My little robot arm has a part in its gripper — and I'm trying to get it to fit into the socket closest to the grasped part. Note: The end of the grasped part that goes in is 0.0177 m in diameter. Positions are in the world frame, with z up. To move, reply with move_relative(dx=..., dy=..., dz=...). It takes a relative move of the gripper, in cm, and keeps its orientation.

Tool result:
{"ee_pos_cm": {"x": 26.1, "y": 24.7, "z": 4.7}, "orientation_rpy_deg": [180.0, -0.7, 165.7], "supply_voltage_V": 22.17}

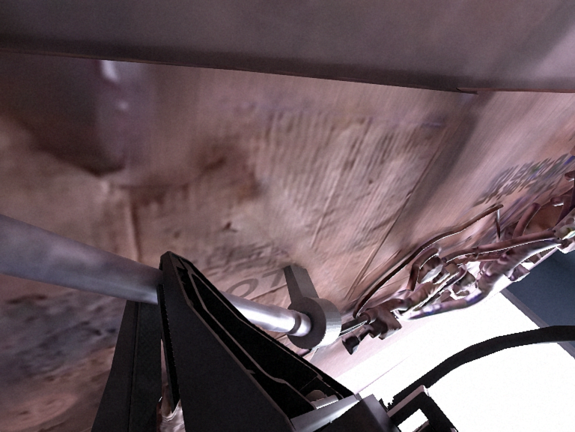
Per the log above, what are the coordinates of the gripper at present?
{"x": 26.1, "y": 24.7, "z": 4.7}
